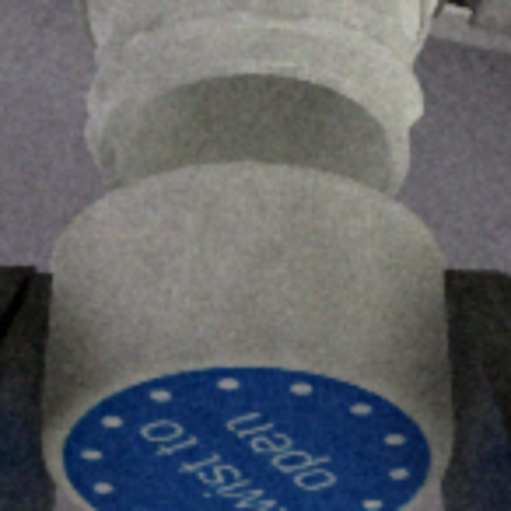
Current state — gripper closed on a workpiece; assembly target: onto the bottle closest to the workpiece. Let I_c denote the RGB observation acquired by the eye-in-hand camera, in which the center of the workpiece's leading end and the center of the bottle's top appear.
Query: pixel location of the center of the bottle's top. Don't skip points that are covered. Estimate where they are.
(253, 163)

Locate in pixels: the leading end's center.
(248, 280)

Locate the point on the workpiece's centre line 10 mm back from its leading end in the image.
(247, 396)

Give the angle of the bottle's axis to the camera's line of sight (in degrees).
54

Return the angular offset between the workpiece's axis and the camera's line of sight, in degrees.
56

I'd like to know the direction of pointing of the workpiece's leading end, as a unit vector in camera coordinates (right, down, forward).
[0.00, -0.73, 0.69]

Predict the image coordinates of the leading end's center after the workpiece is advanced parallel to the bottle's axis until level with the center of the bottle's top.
(250, 178)

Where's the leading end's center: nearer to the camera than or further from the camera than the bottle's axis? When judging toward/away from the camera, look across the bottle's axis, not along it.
further

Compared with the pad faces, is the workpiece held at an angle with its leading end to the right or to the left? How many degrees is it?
0°
